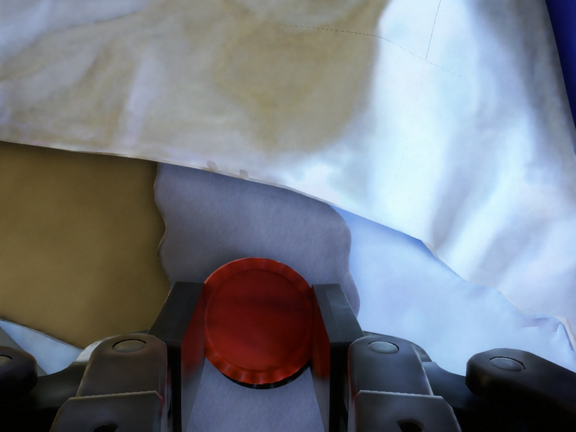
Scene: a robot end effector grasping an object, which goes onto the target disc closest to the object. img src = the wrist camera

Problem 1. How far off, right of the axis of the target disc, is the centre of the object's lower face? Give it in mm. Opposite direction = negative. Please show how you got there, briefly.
Leading end at (254, 317), target disc at (262, 332)
Gap along the axis ≈ 3.9 mm
Pushed straight on, it lands at (255, 314)
Its miss has a component of 7.5 px left
Scale that way ≈ 3.77 px/mm
Offset = 7.5 / 3.77 = 2.0 mm
Answer: -2.0

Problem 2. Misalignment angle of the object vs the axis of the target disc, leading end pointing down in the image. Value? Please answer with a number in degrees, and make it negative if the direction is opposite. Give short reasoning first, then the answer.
Leading end at (254, 317)
10 mm back along its center line: (254, 324)
If it were straight, that would be at (254, 327)
The difference has a component of 3.5 px up in the image
At about 4.14 px/mm, that's 3.5 / 4.14 = 0.8 mm
Its back end leans asin(0.8 / 10) = 5° that way, so its leading end points down in the image
Answer: +5

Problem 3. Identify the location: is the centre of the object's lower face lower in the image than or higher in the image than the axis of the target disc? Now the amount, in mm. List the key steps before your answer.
Leading end at (254, 317), target disc at (262, 332)
Gap along the axis ≈ 3.9 mm
Pushed straight on, it lands at (255, 314)
Its miss has a component of 18.5 px up in the image
Scale that way ≈ 3.72 px/mm
Offset = 18.5 / 3.72 = 5.0 mm
Answer: higher, 5.0 mm
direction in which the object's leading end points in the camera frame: [-0.05, 0.04, 1.00]
